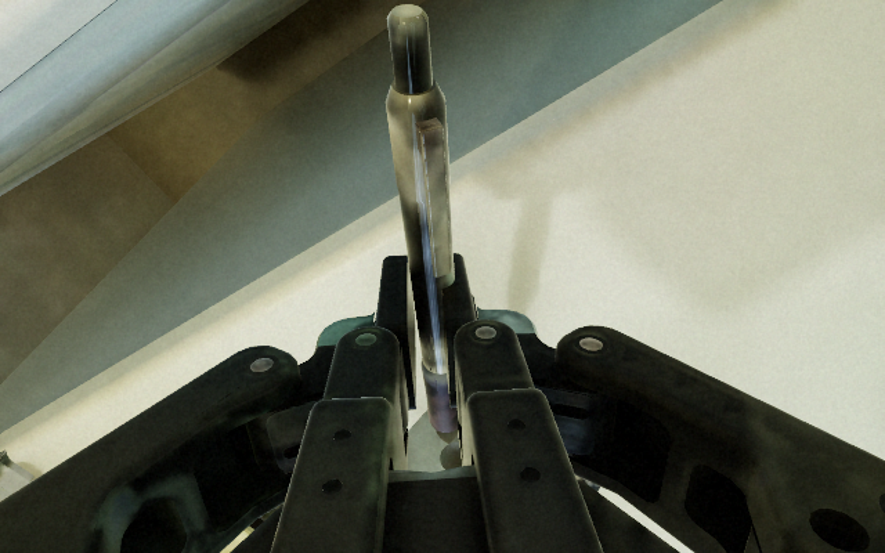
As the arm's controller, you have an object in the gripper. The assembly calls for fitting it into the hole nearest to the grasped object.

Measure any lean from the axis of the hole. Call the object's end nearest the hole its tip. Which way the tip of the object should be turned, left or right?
It should be turned to the right.

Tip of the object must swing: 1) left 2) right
2

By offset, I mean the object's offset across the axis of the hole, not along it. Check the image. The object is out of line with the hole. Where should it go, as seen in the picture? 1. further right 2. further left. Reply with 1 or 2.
1

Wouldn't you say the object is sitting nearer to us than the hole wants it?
Yes
